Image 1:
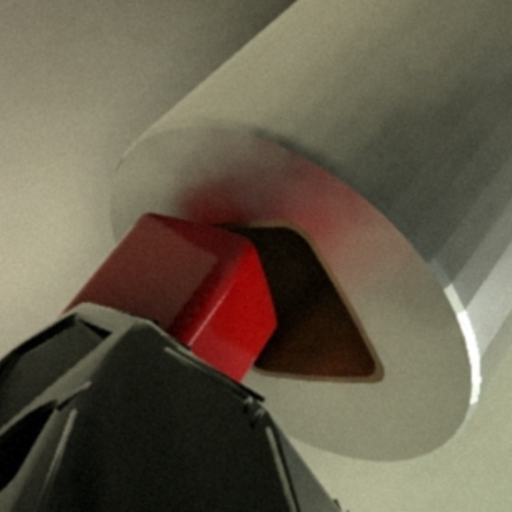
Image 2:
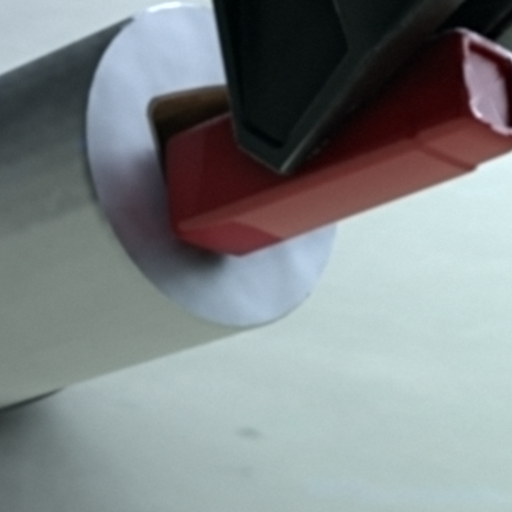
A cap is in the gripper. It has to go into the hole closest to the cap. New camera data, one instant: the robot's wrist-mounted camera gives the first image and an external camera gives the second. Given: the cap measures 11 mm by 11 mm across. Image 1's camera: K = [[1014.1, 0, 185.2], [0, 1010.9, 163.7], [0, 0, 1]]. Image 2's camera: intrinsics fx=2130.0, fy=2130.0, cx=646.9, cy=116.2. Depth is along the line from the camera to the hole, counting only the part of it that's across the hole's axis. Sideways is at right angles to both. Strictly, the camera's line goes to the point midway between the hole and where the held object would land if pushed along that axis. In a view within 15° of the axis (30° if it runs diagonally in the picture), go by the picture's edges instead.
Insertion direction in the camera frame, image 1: [0.59, -0.55, 0.59]
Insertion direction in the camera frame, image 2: [-0.79, 0.27, 0.55]
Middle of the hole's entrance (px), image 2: [220, 163]
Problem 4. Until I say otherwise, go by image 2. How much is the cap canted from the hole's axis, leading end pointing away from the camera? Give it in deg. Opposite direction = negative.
-6
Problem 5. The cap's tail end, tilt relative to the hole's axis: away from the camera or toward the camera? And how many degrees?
Away, 6 degrees
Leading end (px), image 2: [205, 197]
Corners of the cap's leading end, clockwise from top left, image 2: [163, 131], [241, 160], [246, 262], [167, 237]
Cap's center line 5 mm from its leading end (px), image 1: [176, 315]
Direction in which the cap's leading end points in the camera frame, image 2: [-0.84, 0.31, 0.45]
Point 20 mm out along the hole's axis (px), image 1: [111, 492]
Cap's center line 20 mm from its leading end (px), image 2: [364, 136]
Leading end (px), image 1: [209, 269]
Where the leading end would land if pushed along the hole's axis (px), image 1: [218, 260]
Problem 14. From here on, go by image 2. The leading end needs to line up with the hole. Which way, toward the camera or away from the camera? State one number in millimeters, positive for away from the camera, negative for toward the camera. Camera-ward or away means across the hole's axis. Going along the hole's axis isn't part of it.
4.8
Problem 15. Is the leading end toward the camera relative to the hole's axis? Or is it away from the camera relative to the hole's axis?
Toward
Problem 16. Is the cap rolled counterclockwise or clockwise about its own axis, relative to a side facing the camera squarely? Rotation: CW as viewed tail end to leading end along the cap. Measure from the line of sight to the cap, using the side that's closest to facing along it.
Clockwise
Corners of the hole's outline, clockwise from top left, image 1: [168, 234], [299, 222], [387, 380], [251, 371]
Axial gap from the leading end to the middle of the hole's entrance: 1.2 mm
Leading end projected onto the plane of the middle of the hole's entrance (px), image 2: [196, 201]
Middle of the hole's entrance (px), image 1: [273, 304]
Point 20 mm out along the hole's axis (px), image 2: [364, 109]
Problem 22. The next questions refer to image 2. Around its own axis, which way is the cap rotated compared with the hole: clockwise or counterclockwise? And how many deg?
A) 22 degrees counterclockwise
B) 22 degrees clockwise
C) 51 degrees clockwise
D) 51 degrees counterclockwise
B
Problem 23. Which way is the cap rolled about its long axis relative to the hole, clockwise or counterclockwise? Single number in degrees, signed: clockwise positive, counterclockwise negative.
22
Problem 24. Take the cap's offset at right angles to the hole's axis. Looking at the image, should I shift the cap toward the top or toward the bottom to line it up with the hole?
Shift it toward the top of the image.
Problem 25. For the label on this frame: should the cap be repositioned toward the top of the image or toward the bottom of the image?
Top
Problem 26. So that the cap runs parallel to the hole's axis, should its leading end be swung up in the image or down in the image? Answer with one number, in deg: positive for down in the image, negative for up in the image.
-1
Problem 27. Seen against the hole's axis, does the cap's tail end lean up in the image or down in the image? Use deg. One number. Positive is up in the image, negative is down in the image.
1
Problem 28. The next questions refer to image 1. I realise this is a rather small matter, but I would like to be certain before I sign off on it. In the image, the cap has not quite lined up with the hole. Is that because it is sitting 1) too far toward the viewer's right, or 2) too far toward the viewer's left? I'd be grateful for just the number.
2
